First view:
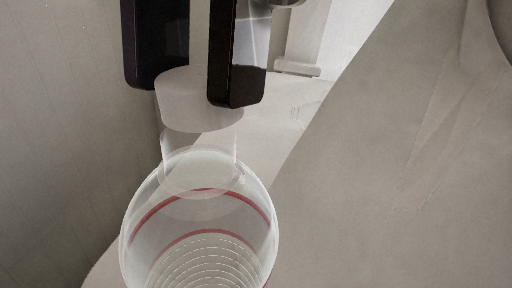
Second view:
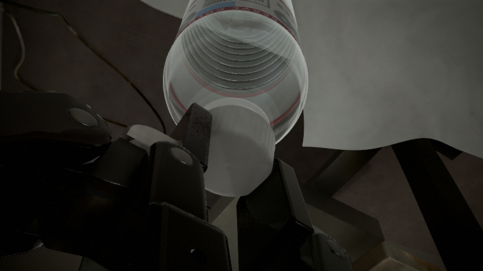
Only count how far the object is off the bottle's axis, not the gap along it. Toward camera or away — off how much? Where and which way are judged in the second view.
8.4 mm toward the camera.
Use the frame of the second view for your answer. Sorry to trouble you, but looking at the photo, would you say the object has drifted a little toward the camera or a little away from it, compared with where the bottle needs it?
toward
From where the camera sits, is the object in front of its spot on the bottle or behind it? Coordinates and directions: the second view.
in front
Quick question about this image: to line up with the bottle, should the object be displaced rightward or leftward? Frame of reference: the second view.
It should be displaced leftward.
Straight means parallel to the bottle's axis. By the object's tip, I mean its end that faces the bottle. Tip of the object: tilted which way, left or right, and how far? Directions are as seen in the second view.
6° to the right
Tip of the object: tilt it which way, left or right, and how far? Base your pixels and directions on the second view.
6° to the left
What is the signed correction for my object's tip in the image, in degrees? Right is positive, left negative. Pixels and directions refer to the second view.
-6°
